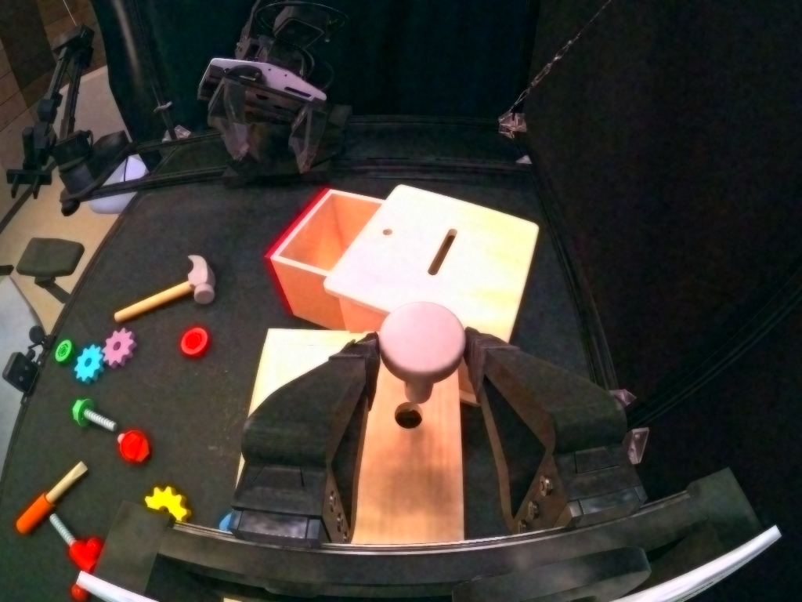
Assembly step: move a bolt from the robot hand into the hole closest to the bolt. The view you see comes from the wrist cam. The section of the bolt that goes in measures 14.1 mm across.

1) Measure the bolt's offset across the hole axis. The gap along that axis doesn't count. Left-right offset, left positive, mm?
-4.0 mm
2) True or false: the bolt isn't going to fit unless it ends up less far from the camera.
True
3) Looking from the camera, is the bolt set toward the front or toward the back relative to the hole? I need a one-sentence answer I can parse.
It is set toward the back.
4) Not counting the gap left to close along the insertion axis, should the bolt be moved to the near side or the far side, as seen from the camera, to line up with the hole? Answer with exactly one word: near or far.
near
